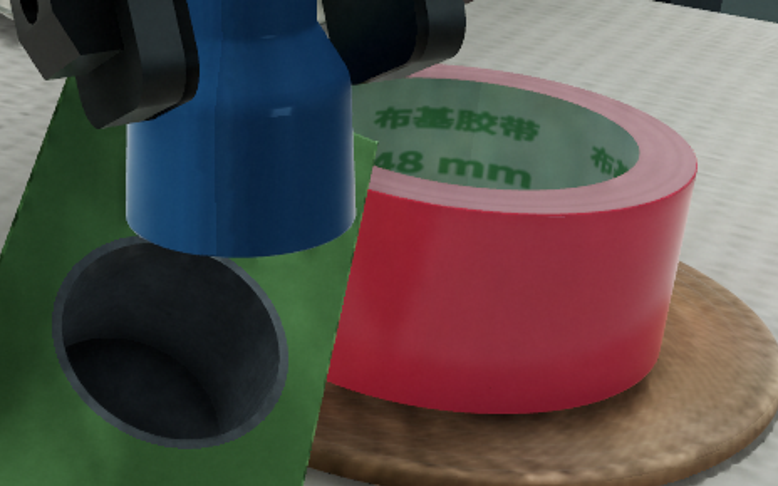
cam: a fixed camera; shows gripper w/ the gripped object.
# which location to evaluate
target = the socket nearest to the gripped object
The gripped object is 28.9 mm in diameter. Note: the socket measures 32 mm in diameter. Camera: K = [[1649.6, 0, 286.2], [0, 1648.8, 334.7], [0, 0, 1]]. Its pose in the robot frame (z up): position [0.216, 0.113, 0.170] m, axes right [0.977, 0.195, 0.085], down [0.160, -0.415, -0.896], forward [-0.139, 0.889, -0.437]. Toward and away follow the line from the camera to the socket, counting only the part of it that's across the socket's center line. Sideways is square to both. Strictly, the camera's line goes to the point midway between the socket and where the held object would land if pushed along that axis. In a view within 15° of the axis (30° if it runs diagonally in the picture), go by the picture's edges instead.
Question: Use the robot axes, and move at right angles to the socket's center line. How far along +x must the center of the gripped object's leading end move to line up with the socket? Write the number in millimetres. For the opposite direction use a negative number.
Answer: 0
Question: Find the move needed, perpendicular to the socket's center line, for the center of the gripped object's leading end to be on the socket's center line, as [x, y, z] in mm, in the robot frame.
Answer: [0.1, 0.1, 0.0]
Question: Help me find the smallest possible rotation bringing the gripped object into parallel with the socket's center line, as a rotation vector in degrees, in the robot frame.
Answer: [28, 26, 2]
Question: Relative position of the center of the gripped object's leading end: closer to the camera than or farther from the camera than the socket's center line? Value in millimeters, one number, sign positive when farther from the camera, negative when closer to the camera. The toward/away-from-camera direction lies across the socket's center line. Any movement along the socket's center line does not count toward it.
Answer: 0
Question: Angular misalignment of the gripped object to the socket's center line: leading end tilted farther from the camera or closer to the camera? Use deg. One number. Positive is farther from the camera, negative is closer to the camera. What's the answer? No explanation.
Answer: -27
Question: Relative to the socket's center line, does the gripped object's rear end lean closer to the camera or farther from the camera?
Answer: Farther
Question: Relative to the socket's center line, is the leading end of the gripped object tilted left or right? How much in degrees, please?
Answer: 28 deg right
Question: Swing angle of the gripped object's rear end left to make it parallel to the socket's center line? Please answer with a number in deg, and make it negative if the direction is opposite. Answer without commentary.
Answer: -28
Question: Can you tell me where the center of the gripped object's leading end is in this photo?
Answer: (241, 215)
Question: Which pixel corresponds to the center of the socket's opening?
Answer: (172, 338)
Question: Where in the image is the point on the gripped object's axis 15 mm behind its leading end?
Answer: (239, 100)
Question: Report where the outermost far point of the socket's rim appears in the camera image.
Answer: (216, 259)
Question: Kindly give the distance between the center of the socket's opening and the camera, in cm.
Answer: 23.5 cm
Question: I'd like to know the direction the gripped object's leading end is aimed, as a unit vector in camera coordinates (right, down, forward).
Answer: [0.00, 0.91, 0.42]
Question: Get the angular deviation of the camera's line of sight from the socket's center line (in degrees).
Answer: 34
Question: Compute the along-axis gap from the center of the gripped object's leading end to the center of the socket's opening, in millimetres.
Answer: 32
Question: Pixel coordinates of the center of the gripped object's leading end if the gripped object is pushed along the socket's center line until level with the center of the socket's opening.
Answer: (171, 338)
